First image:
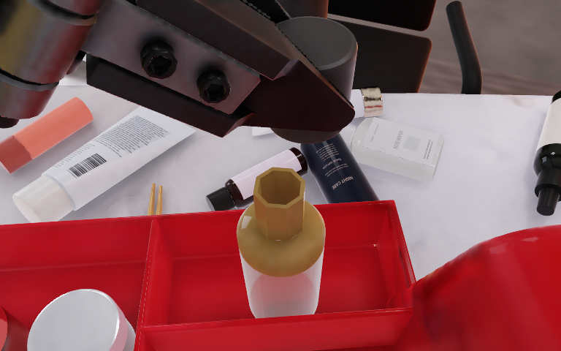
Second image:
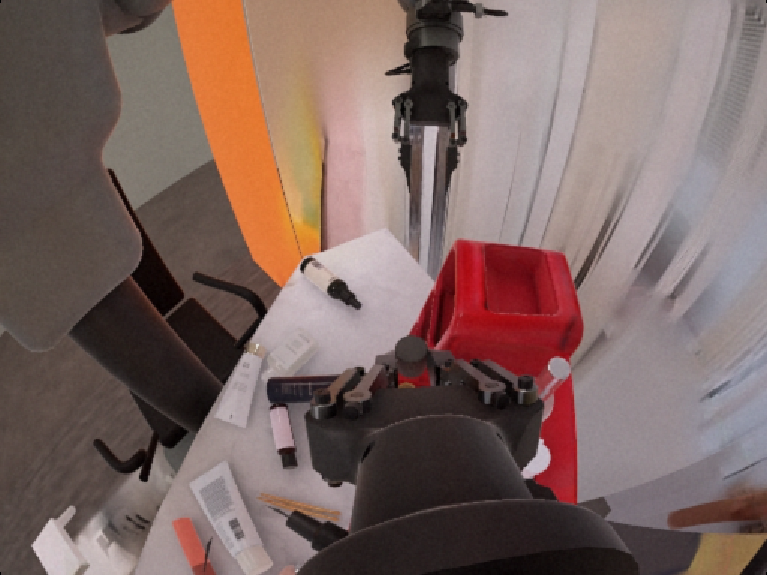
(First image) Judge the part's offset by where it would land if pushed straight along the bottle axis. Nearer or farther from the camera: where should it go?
farther

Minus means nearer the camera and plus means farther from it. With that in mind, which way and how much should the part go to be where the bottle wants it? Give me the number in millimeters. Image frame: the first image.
+1 mm

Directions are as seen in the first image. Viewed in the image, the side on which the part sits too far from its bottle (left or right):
Right
